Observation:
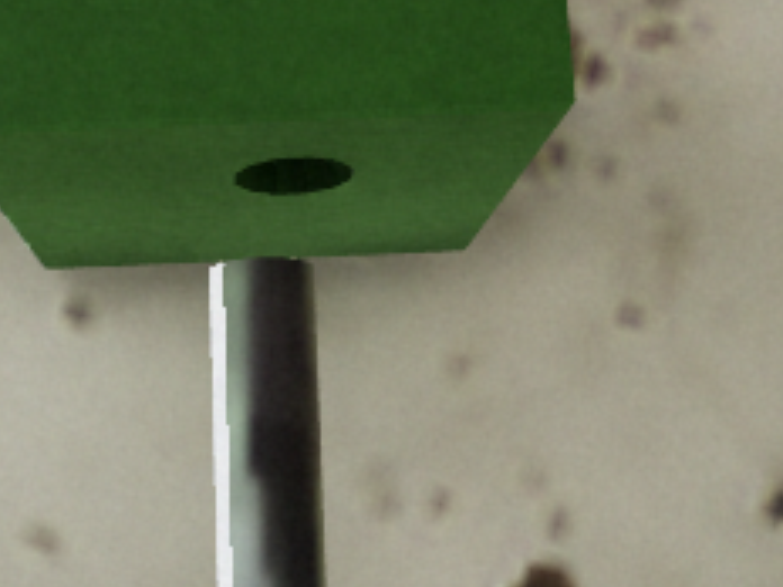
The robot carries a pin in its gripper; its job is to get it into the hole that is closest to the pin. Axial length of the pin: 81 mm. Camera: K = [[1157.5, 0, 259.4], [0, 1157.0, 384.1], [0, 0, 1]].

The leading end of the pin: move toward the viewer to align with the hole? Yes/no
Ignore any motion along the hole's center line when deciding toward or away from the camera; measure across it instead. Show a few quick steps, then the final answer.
Leading end at (261, 269), hole at (293, 176)
Gap along the axis ≈ 12.1 mm
Pushed straight in, it lands at (255, 135)
Its miss has a component of 43.5 px toward the viewer
Scale that way ≈ 3.49 px/mm
Offset = 43.5 / 3.49 = 12.5 mm
=> no
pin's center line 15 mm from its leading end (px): (267, 443)
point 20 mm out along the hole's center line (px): (304, 378)
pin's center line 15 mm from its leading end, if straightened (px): (270, 442)
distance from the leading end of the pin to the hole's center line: 12.9 mm
